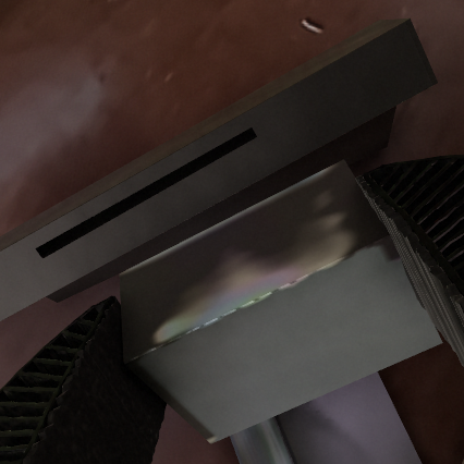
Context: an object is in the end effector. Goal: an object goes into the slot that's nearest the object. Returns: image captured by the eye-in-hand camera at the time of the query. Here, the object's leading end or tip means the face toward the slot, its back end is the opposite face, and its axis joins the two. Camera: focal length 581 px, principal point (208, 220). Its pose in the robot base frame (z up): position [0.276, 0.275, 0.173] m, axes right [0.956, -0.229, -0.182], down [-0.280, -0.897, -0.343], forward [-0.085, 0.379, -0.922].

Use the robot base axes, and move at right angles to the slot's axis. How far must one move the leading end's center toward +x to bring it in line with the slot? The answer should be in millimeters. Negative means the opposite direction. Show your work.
Move to the right ≈ -19.7 mm, along [0.92, -0.31, -0.25]
Move away from the viewer ≈ -2.6 mm, along [-0.40, -0.71, -0.59]
x: -19.7 × 0.92 + -2.6 × -0.4 = -17.1 mm
Answer: -17.1
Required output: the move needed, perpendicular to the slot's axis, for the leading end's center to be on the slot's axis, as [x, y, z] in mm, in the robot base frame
[-17.0, 7.9, 6.5]
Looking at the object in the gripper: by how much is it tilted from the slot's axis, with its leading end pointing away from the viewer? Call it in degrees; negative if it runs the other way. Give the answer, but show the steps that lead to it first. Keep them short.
Leading end at (228, 221)
20 mm back along its center line: (244, 283)
If it were straight, that would be at (232, 253)
The difference has a component of 30.7 px away from the viewer
At about 4.78 px/mm, that's 30.7 / 4.78 = 6.4 mm
Its back end leans asin(6.4 / 20) = 19° that way, so its leading end points toward the viewer
Answer: -19
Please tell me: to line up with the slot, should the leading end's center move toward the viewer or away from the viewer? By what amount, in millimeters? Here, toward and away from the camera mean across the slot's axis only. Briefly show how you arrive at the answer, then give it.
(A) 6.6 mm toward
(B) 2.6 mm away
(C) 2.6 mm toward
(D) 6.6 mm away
Leading end at (228, 221), slot at (143, 195)
Gap along the axis ≈ 4.4 mm
Pushed straight in, it lands at (227, 215)
Its miss has a component of 10.8 px away from the viewer
Scale that way ≈ 4.17 px/mm
Offset = 10.8 / 4.17 = 2.6 mm
Answer: C
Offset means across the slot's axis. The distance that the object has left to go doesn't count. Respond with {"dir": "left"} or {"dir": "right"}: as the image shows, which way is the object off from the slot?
{"dir": "right"}
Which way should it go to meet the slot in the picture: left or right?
Left
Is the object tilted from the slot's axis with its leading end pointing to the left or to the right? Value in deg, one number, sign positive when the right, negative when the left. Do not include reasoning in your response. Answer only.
-9
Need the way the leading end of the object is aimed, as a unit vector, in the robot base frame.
[-0.02, 0.87, -0.49]
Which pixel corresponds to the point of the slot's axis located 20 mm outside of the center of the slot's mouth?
(133, 222)
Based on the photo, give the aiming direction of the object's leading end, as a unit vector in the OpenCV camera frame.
[-0.13, -0.61, 0.78]
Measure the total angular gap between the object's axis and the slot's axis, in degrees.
21°
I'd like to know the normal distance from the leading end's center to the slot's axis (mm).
19.9 mm
